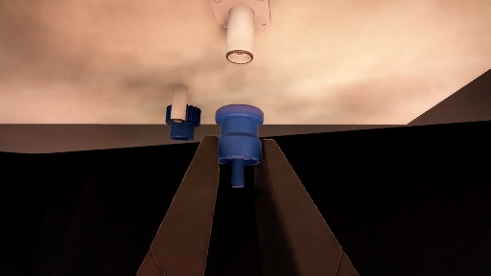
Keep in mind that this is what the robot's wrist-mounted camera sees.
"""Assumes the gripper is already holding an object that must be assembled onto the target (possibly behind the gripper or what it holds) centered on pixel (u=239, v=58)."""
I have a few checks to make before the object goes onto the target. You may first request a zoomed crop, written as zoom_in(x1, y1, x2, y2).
zoom_in(160, 10, 360, 210)
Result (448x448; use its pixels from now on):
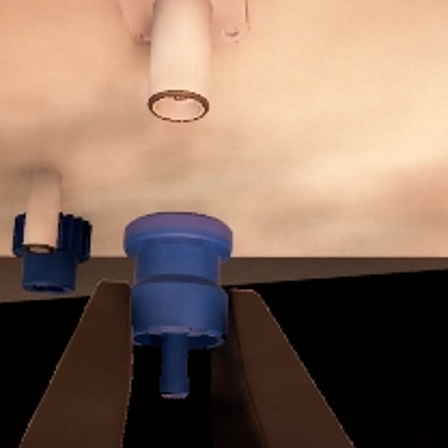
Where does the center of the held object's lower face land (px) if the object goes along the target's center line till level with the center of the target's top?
[183, 115]
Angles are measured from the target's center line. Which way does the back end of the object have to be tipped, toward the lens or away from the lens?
Away from the lens
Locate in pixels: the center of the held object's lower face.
[178, 230]
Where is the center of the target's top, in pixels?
[178, 109]
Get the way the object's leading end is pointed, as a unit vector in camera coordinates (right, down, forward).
[0.02, -0.96, 0.27]
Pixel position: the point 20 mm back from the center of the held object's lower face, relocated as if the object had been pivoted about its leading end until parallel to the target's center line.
[172, 382]
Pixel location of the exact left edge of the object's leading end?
[124, 229]
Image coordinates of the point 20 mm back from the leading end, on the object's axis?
[174, 381]
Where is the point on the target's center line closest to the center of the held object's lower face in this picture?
[173, 226]
